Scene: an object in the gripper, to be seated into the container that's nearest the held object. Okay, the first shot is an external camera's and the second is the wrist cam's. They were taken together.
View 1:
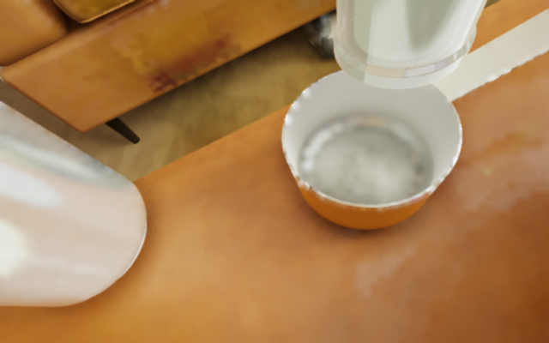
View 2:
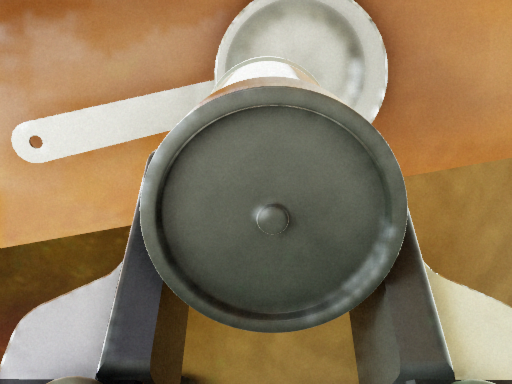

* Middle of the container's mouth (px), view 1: (364,127)
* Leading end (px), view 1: (397,42)
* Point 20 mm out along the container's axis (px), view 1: (369,81)
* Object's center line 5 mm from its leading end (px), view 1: (400,25)
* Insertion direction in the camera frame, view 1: [0.23, 0.45, 0.86]
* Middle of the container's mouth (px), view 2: (300,79)
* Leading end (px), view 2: (267,119)
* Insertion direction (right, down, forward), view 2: [0.01, -0.34, 0.94]
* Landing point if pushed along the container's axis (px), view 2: (266,108)
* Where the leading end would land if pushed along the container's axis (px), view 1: (386,97)
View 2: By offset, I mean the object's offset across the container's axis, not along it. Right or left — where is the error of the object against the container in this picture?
Left
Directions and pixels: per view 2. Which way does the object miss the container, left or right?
left
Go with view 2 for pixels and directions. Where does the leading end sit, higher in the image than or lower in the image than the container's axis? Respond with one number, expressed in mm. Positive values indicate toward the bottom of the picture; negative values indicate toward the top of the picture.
9
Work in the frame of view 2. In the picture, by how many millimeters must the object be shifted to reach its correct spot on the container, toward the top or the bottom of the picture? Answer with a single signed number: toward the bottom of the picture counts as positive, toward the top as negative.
-9 mm
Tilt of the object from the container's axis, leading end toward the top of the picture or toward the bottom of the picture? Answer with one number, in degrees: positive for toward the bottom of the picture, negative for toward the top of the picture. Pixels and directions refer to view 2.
0
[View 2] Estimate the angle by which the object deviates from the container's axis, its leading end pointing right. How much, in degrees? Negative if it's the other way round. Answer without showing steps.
1
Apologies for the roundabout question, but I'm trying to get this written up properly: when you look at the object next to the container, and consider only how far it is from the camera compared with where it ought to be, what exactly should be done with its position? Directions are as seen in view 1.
Move it closer to the camera
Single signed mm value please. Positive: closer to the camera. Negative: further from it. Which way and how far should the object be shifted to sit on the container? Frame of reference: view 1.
13
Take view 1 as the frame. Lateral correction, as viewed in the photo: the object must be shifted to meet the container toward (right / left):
Left
